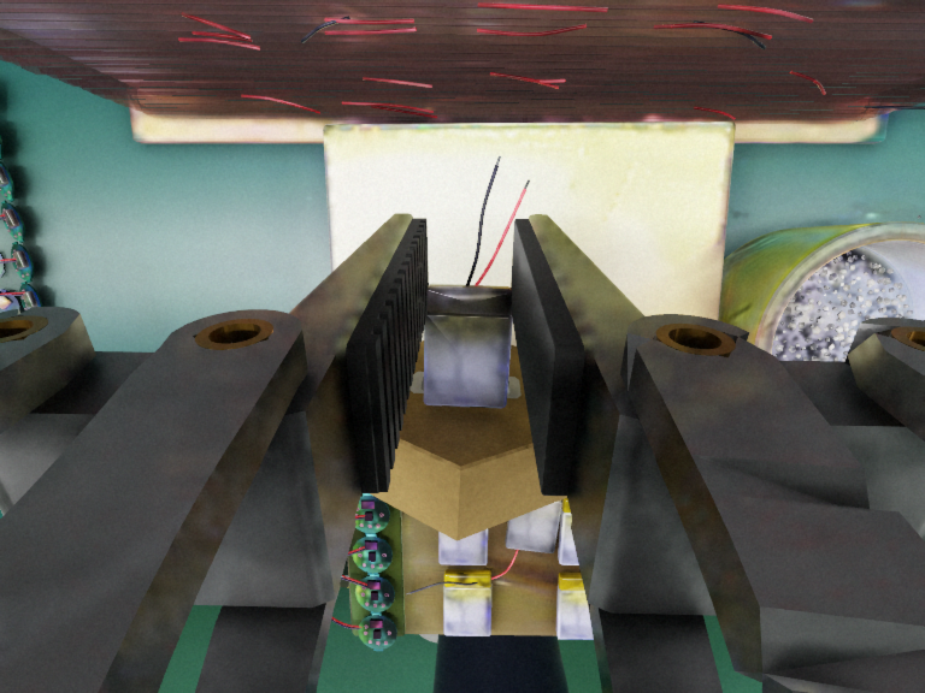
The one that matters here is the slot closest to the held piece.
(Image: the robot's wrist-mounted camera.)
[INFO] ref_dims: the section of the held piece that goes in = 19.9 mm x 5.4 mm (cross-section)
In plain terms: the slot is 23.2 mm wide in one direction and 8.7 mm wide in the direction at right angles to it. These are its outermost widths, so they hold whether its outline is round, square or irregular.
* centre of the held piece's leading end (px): (465, 403)
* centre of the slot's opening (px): (465, 384)
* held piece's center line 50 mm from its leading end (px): (474, 188)
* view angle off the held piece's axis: 64°
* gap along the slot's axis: 2 mm
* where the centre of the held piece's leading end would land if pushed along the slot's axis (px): (464, 409)
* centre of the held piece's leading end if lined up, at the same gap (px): (466, 378)

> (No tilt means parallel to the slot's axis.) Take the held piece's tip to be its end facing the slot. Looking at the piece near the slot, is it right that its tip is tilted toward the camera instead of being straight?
Yes

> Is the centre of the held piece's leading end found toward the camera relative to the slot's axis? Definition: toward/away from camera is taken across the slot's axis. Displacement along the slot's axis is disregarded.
yes

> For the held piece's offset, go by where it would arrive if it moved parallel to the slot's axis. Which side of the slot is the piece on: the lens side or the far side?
the lens side

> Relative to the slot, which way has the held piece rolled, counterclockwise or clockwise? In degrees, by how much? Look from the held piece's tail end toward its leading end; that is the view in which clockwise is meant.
counterclockwise, 1°
